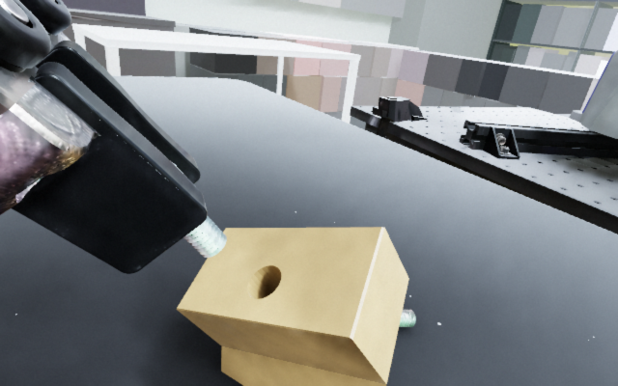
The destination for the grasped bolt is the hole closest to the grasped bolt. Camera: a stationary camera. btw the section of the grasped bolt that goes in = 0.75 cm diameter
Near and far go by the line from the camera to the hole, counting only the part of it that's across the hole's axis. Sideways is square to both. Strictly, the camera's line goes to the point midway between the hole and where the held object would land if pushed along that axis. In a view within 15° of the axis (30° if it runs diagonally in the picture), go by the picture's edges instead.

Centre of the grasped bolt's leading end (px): (213, 245)
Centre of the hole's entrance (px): (264, 281)
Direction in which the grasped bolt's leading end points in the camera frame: [0.43, 0.67, 0.61]
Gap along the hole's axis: 21.9 mm
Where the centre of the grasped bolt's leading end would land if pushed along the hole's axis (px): (257, 292)
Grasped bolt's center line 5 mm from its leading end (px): (201, 233)

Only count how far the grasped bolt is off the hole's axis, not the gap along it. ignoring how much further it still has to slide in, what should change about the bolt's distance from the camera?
make it farther
